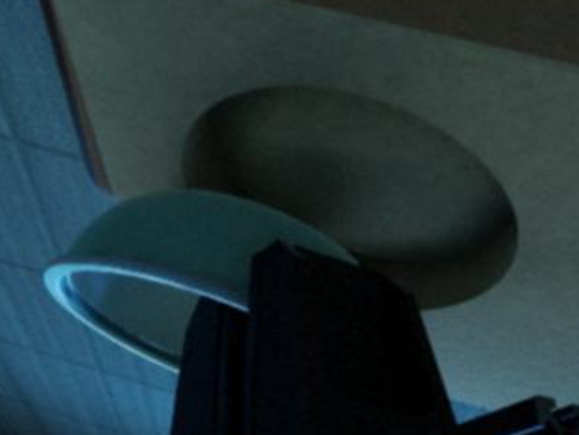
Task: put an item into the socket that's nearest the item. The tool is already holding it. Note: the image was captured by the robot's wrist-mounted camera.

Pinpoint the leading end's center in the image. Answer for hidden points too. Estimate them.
[261, 245]
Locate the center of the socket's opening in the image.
[344, 215]
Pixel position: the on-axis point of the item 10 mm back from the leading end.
[243, 288]
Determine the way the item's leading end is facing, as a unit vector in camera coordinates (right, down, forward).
[0.32, -0.88, 0.36]
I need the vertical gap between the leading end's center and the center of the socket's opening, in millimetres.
5.4 mm
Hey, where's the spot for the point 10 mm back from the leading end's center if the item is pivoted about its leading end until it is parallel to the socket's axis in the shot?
[245, 284]
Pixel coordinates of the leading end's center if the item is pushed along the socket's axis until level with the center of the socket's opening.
[269, 224]
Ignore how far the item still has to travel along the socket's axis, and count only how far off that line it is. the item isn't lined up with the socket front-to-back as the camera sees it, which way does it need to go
forward, toward the camera
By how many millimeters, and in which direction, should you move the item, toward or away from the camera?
12.9 mm toward the camera
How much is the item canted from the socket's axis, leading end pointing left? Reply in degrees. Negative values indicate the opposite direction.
0
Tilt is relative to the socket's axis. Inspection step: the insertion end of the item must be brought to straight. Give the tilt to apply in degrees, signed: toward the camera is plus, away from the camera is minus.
-10°
